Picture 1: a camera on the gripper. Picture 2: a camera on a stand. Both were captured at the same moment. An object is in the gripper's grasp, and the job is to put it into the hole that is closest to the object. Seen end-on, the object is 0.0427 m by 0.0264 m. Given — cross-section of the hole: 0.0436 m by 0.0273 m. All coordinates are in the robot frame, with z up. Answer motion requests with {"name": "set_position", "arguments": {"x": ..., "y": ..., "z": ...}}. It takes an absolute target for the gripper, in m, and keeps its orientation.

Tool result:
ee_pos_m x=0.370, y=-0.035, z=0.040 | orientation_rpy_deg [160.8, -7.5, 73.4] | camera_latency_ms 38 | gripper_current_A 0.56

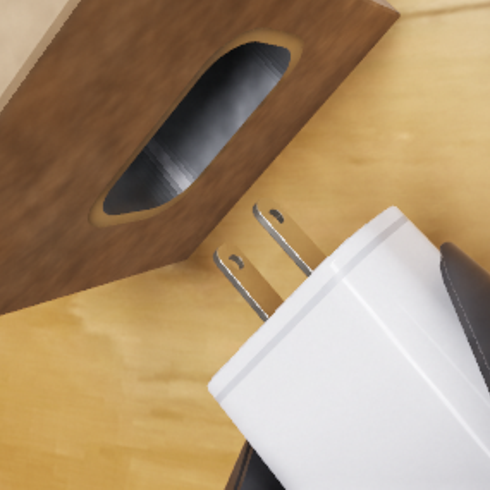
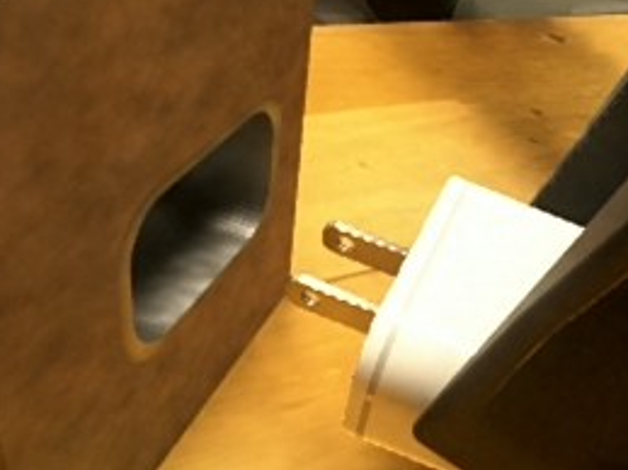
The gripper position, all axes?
x=0.370, y=-0.035, z=0.040
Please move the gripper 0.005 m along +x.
{"name": "set_position", "arguments": {"x": 0.375, "y": -0.035, "z": 0.040}}
